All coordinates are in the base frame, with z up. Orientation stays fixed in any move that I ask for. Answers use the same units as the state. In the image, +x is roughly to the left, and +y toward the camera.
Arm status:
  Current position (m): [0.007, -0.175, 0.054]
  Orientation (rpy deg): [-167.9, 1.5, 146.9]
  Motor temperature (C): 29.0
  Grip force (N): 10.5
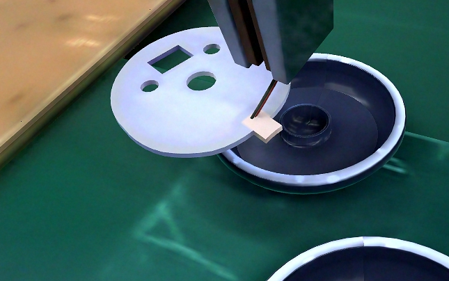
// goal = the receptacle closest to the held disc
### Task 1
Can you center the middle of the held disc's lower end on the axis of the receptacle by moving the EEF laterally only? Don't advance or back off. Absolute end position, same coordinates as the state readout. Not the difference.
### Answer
[-0.021, -0.189, 0.054]
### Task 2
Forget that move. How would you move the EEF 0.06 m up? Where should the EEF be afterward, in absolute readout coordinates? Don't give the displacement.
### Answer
[0.007, -0.175, 0.114]
